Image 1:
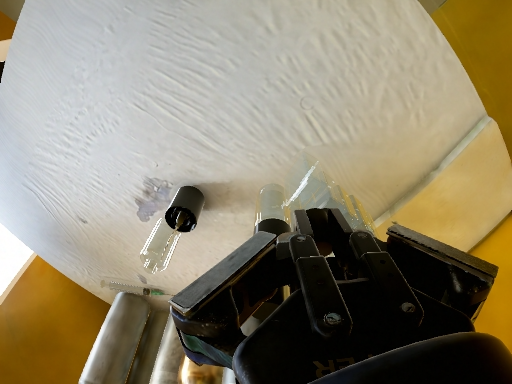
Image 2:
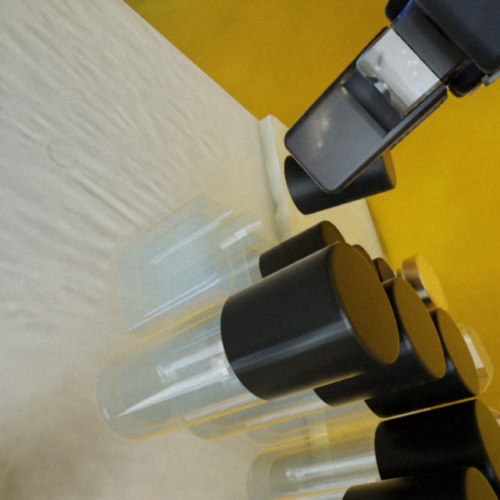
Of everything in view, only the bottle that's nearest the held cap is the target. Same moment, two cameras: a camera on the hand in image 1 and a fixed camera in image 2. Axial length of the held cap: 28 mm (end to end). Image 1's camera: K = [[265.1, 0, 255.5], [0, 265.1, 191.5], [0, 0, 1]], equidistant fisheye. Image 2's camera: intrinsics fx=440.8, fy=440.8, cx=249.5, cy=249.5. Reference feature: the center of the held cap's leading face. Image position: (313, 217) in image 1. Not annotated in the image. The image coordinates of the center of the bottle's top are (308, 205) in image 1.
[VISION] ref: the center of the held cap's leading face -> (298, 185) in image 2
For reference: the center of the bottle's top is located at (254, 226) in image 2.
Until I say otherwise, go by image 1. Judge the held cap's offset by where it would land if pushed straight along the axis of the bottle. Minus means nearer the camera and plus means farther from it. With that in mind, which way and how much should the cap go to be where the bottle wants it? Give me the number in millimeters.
+3.7 mm
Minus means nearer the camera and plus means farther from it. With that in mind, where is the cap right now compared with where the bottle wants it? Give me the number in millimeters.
-3.7 mm
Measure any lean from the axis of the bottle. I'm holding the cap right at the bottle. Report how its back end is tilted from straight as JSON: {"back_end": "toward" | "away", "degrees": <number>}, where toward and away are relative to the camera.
{"back_end": "away", "degrees": 12}
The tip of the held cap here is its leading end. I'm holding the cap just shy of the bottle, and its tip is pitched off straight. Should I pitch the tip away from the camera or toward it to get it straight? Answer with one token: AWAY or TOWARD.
AWAY
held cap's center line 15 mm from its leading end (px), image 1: (316, 234)
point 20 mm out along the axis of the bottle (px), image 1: (311, 222)
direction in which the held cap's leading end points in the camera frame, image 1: [0.01, -0.68, 0.73]
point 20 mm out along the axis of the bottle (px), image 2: (303, 197)
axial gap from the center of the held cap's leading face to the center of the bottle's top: 2.03 cm
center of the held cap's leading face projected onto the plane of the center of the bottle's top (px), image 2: (249, 215)
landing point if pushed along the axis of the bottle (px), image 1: (309, 201)
